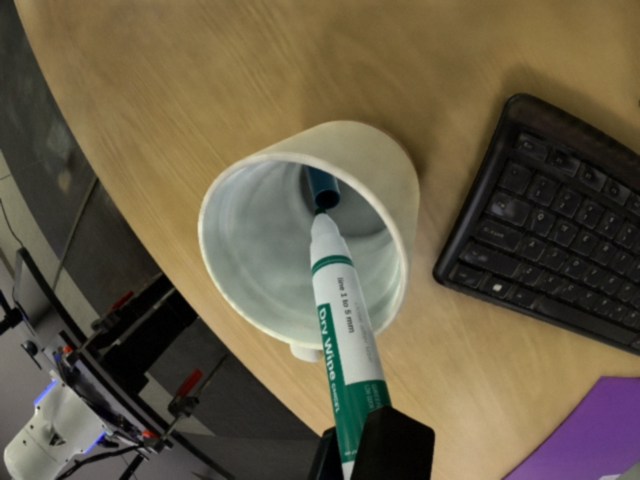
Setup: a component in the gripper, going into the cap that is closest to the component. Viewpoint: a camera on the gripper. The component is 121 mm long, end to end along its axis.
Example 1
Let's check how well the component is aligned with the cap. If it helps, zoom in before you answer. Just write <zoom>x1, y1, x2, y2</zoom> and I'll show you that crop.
<zoom>250, 160, 350, 260</zoom>
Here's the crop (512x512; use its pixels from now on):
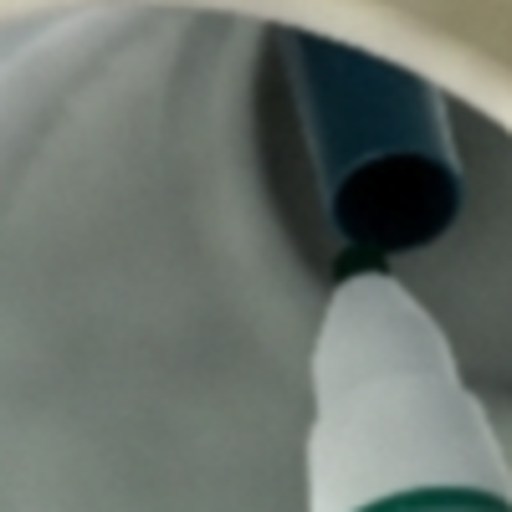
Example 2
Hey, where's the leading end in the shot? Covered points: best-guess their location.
[363, 248]
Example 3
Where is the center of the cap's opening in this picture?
[395, 202]
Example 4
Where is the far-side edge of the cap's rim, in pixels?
[405, 248]
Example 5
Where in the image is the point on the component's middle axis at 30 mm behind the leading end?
[417, 486]
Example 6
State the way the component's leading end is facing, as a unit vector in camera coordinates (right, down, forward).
[-0.14, -0.73, 0.67]
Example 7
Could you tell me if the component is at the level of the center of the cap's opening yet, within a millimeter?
No
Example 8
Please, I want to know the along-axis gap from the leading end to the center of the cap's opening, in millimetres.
12 mm
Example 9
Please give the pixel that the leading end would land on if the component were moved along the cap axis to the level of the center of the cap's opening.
[346, 168]
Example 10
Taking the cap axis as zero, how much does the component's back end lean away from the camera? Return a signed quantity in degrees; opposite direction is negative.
0
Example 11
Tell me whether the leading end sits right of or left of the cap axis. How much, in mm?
Left, 4 mm
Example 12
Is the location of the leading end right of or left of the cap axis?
Left
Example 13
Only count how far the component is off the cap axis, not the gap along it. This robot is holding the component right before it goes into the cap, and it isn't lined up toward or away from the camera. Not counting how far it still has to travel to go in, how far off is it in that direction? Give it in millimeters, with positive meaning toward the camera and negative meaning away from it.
+6 mm
